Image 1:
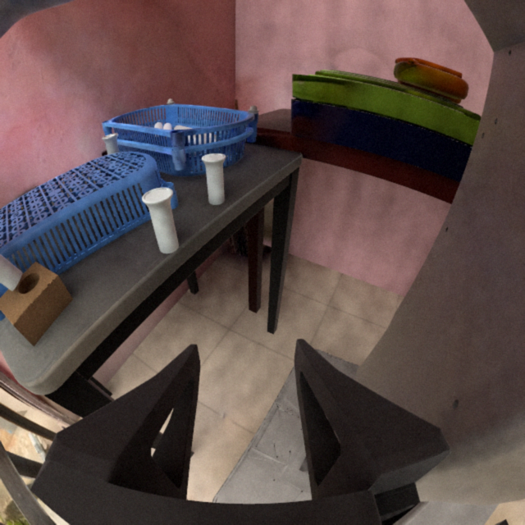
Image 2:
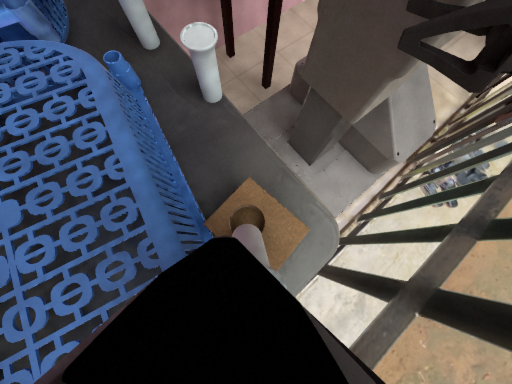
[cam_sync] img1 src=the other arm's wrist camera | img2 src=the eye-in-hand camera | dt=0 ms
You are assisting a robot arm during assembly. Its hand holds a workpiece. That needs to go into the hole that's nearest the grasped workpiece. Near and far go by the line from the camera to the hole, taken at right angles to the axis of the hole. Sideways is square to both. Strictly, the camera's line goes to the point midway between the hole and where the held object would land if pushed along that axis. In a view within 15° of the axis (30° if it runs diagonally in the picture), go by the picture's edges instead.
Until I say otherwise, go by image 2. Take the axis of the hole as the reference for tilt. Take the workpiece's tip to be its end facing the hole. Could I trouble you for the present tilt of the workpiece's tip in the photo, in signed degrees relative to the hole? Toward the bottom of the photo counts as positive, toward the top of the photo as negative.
-24°

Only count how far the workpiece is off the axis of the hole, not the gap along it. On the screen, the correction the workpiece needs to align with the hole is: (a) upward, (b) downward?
(a) upward

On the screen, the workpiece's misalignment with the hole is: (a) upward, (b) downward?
(b) downward

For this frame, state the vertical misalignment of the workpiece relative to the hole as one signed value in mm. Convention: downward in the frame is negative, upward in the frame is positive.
-12.5 mm
